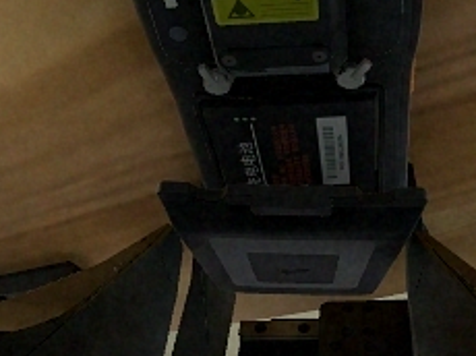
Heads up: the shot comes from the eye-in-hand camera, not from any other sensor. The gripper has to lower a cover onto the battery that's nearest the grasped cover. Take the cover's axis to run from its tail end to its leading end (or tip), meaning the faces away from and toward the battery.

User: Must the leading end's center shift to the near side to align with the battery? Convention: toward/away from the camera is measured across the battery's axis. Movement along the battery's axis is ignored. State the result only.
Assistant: no
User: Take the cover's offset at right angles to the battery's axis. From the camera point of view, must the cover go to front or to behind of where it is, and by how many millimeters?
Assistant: To behind, 10 mm
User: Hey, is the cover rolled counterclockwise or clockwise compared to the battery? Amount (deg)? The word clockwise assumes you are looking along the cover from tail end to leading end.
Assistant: 6° clockwise
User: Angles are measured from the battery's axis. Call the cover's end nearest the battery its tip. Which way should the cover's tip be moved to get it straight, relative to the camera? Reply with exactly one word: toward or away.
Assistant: away
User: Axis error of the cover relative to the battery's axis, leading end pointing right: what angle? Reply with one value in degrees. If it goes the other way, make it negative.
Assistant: -1
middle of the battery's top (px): [299, 181]
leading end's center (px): [294, 240]
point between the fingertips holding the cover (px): [293, 224]
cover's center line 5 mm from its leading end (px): [294, 257]
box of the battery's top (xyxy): [198, 101, 376, 238]
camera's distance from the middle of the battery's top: 19.1 cm
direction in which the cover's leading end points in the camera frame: [0.01, -0.88, 0.48]
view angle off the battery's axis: 55°
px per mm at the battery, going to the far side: 1.8
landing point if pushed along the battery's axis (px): [298, 163]
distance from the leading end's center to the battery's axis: 10 mm
